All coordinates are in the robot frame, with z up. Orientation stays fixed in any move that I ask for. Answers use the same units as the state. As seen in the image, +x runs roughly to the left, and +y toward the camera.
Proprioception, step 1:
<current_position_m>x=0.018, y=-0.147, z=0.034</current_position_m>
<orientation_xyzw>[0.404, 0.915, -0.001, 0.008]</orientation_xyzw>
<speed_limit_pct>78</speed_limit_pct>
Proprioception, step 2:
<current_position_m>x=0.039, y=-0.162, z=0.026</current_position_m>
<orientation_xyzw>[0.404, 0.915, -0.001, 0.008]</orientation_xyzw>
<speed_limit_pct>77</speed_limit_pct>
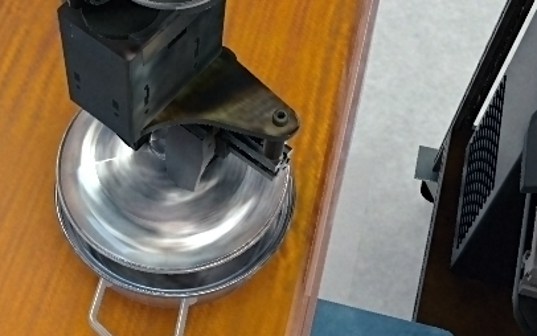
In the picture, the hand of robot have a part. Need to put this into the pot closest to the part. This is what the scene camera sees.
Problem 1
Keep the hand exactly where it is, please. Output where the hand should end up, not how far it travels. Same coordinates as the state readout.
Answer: x=0.039, y=-0.162, z=0.026
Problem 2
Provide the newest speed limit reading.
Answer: 77%
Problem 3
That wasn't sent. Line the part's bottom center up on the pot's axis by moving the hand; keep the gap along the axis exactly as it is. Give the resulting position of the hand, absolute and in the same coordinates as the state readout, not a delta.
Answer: x=0.040, y=-0.158, z=0.026
